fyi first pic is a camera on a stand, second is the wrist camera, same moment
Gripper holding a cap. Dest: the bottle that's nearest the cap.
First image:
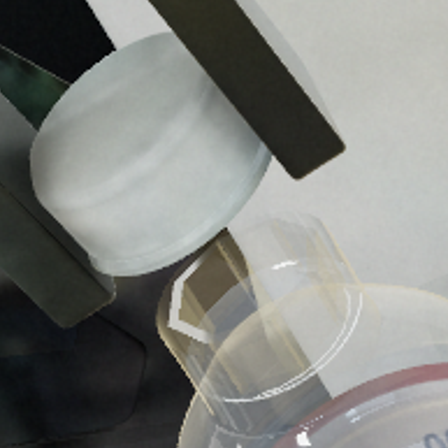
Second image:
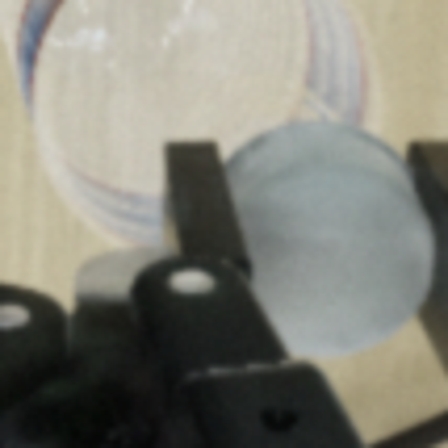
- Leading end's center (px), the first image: (175, 176)
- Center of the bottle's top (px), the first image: (242, 277)
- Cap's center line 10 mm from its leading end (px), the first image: (126, 123)
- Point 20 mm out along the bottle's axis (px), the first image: (167, 158)
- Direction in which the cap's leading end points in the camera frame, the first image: [0.55, 0.67, 0.50]
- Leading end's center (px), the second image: (311, 221)
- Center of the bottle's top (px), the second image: (278, 180)
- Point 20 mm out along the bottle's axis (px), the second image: (320, 227)
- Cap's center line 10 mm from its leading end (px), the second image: (325, 258)
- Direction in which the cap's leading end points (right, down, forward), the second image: [0.02, -0.30, 0.95]
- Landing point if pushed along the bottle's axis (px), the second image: (275, 181)
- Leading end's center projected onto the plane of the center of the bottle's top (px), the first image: (240, 279)
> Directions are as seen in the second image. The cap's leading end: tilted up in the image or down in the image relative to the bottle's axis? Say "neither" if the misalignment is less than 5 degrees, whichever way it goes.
Up
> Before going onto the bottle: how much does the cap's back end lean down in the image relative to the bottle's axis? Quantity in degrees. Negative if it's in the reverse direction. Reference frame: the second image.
7
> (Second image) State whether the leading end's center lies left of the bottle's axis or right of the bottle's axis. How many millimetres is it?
Left, 0.4 mm
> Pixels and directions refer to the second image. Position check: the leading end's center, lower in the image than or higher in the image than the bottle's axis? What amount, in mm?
Lower, 0.1 mm
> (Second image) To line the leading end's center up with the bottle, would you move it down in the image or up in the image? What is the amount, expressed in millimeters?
Up, 0.1 mm
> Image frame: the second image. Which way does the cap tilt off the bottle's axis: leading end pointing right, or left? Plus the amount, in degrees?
Right, 7 degrees
